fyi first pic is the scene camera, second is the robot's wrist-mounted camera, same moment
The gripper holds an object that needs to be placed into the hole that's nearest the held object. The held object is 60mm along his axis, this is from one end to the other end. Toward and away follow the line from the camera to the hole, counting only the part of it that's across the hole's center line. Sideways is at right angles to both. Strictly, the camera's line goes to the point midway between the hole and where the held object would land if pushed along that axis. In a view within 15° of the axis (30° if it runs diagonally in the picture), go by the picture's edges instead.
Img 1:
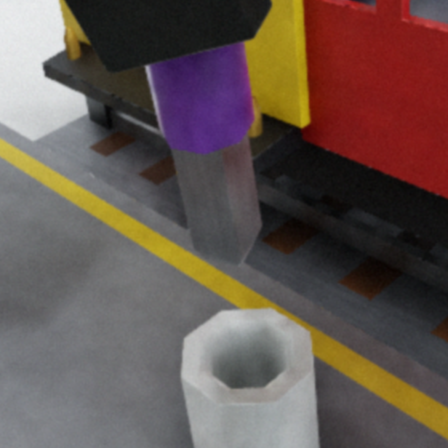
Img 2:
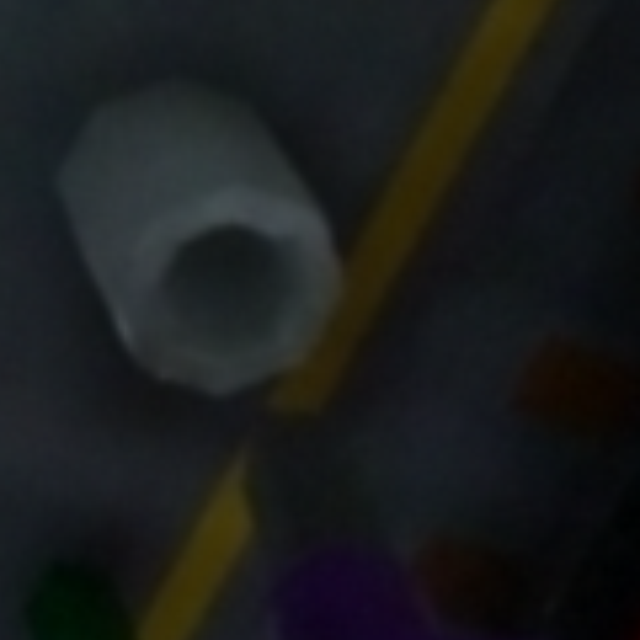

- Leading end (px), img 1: [230, 250]
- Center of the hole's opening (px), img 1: [246, 352]
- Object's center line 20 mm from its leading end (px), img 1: [211, 148]
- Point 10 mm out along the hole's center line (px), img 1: [241, 308]
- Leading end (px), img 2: [285, 434]
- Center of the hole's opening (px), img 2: [230, 292]
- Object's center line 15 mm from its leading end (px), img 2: [320, 538]
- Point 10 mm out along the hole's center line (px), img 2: [262, 345]
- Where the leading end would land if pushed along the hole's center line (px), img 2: [208, 297]
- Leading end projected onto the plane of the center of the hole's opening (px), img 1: [244, 362]

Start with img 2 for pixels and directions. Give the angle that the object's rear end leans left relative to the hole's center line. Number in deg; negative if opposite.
6

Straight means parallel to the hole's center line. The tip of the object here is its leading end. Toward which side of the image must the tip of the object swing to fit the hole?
Left

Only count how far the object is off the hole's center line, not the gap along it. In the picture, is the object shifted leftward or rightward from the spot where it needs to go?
It's shifted leftward.

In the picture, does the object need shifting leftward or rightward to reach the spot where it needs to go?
It needs shifting rightward.

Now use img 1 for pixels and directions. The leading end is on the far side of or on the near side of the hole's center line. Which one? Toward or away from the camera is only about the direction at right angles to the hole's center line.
Near side

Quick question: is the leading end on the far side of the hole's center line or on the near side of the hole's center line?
Near side
